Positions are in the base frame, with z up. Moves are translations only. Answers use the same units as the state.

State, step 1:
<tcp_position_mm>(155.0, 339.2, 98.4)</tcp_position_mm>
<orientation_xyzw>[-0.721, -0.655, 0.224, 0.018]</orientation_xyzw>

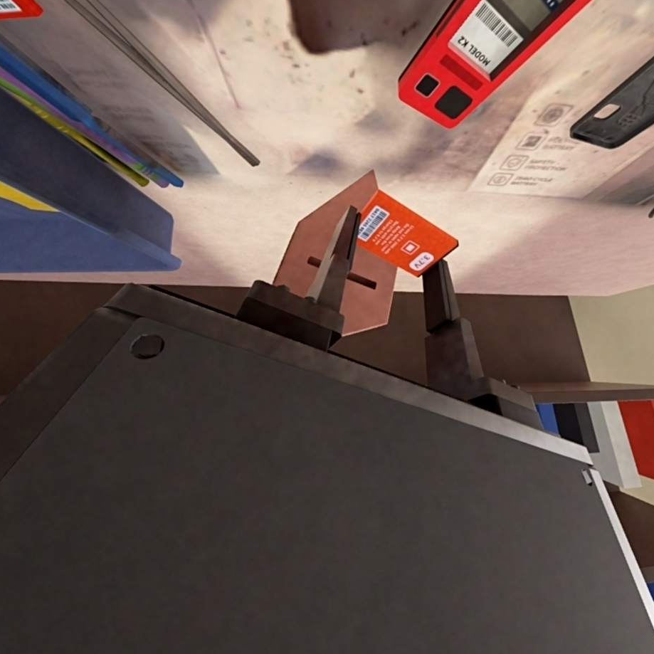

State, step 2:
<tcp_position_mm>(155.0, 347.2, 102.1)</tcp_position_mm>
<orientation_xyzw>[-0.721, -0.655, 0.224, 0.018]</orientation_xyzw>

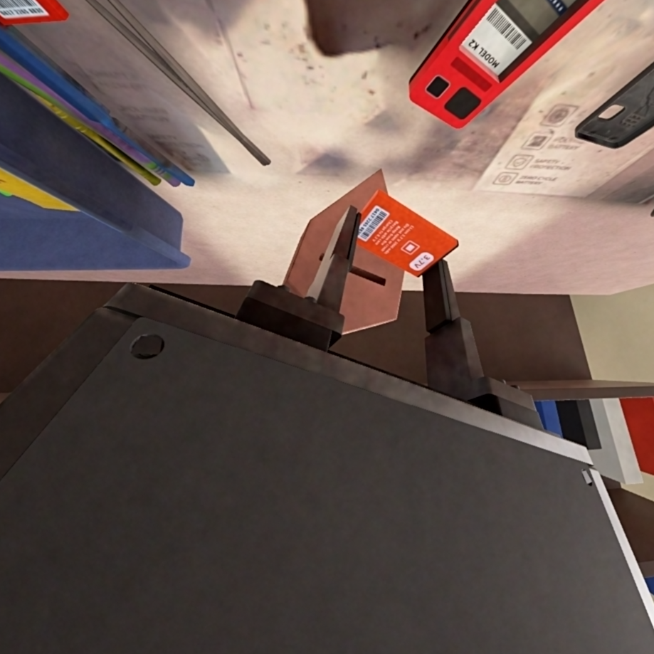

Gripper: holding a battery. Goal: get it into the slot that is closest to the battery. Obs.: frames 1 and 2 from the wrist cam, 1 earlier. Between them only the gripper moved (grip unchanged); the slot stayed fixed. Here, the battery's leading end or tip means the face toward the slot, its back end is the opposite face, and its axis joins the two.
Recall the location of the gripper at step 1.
(155.0, 339.2, 98.4)
